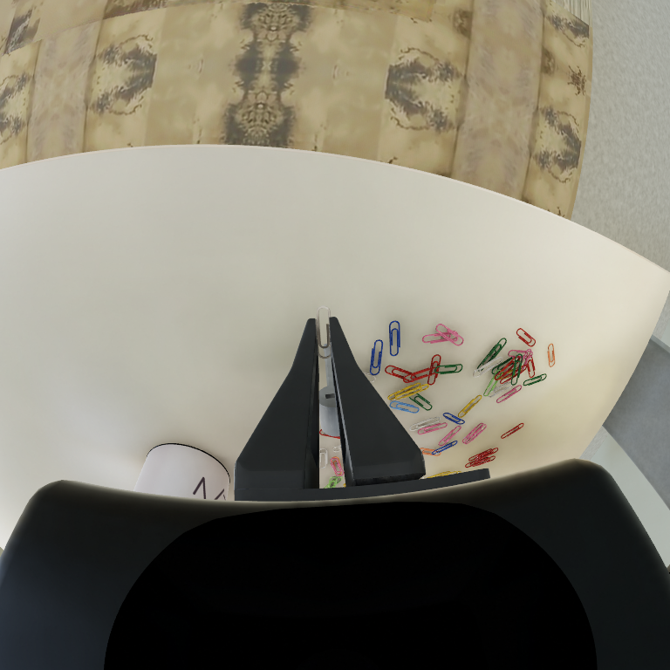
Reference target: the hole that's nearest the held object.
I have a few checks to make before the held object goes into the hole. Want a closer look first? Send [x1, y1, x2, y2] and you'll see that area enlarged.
[220, 270, 370, 420]
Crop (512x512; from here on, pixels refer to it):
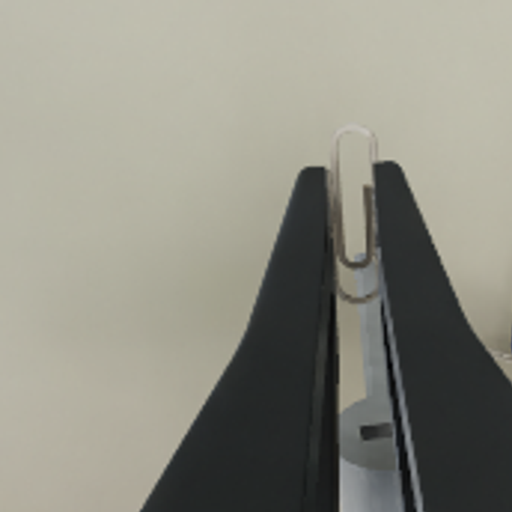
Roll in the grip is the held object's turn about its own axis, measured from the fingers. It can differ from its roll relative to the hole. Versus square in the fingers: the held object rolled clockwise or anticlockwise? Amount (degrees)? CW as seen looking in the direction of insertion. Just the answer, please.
1° clockwise
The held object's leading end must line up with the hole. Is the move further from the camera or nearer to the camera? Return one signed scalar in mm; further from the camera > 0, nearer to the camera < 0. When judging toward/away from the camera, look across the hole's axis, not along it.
0.1
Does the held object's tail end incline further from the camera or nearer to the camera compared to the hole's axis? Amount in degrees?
0°
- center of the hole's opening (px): (390, 429)
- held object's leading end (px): (359, 304)
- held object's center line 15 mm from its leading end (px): (353, 208)
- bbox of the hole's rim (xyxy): [357, 418, 423, 440]
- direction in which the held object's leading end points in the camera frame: [0.04, 0.88, 0.47]
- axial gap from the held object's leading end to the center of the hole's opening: 23.2 mm
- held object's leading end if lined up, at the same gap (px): (374, 301)
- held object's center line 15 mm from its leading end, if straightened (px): (347, 209)
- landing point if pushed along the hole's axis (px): (376, 431)
